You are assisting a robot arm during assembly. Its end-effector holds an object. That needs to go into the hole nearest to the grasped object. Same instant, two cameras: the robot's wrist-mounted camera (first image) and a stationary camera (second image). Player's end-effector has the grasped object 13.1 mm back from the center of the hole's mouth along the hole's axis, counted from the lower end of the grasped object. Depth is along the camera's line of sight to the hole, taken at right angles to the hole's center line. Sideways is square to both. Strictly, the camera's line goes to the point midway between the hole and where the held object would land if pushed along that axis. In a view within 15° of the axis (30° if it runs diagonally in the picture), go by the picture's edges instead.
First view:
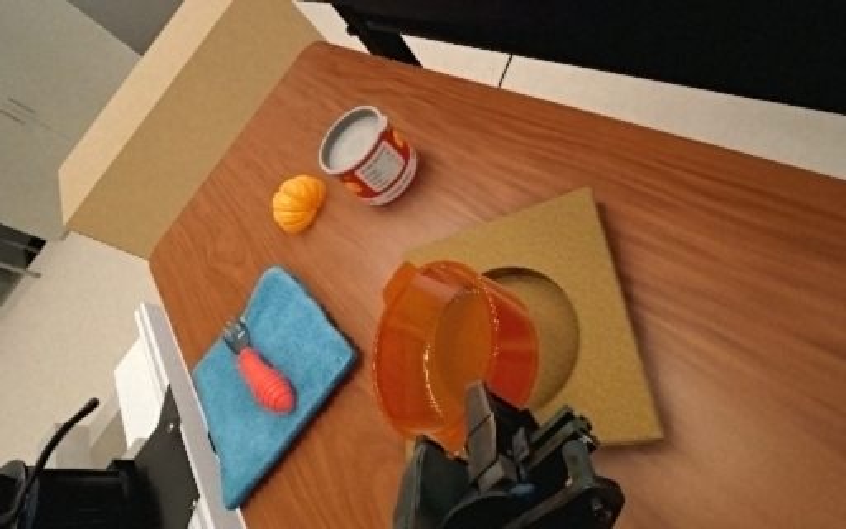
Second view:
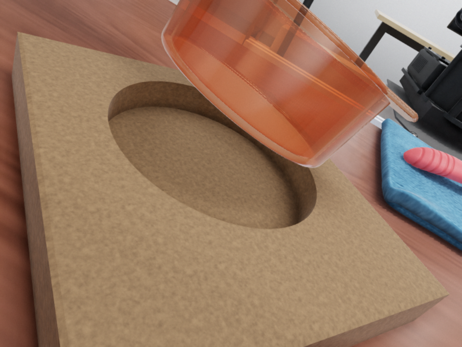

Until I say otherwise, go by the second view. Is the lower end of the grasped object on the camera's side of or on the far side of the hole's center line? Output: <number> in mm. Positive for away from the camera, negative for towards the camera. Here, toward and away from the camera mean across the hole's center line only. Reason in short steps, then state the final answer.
The second view: leading end at x=242, y=101, hole at x=221, y=143
The first view: leading end at x=476, y=357, hole at x=500, y=337
Let g be the gap along the axis, d the offset away from the second view's camera, and s the offset to the right in the second view
s ≈ -0.3 mm
In the second view it looks 19.3 mm out along the axis: 0.88 g + 0.48 d = 19.3
In the first view it looks 16.2 mm across the axis (down is positive): 1.0 d + 0.05 s = 16.2
Solving: g = 13.1 mm, d = 16.2 mm
Answer: +16.2
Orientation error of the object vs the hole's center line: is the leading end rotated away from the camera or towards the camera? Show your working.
If it were straight, the object would be seen about 69° from end-on
It's seen about 80° from end-on
Its back end leans 80 - 69 = 11° away from the camera, so its leading end points towards the camera
Answer: Towards
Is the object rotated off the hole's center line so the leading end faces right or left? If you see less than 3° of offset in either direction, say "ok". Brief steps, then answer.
Leading end at x=242, y=101
30 mm back along its center line: x=291, y=41
If it were straight, that would be at x=278, y=33
The difference has a component of 15.2 px right
At about 2.65 px/mm, that's 15.2 / 2.65 = 5.7 mm
Its back end leans asin(5.7 / 30) = 11° that way, so its leading end points left
Answer: Left
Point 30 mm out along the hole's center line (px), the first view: x=477, y=322
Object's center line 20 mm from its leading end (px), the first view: x=450, y=351
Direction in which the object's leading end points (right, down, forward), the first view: [0.73, 0.29, 0.62]
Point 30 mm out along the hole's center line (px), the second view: x=256, y=76
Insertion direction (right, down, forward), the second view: [-0.43, 0.73, 0.53]
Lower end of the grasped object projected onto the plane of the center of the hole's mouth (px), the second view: x=228, y=127
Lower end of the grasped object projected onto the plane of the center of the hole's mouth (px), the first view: x=486, y=362
